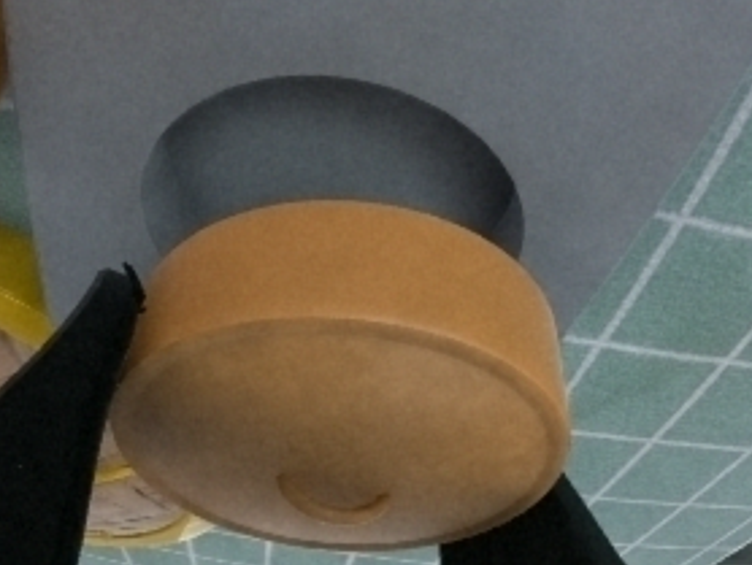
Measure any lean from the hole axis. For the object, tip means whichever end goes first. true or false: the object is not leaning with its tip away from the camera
false

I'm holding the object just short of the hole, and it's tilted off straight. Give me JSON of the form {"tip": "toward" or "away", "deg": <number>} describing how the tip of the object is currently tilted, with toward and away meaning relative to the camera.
{"tip": "away", "deg": 4}

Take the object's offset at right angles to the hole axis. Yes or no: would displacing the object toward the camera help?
Yes

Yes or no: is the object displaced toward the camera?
No

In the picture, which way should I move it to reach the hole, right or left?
left

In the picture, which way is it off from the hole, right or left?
right

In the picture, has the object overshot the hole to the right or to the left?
It has overshot to the right.

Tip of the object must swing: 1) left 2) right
2

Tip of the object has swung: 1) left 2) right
1
